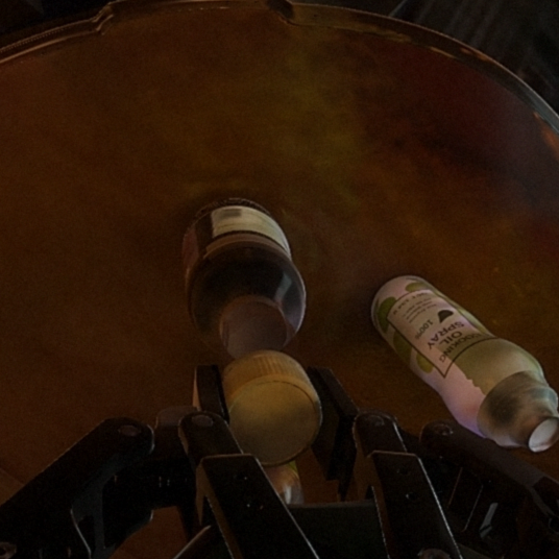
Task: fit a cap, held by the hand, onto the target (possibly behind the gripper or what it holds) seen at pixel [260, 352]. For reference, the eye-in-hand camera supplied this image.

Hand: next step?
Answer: Swing the cap's tail end 3 degrees to the left and 2 degrees further from the camera, pivoting on its leading end. Shift the cap 3.2 mm to the right and 10.5 mm nearer to the camera. Then push it straight on.
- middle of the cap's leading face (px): [261, 397]
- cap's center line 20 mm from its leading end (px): [271, 425]
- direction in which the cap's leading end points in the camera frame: [0.00, -0.27, 0.96]
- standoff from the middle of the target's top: 12.3 mm
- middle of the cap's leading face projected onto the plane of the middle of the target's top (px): [258, 381]
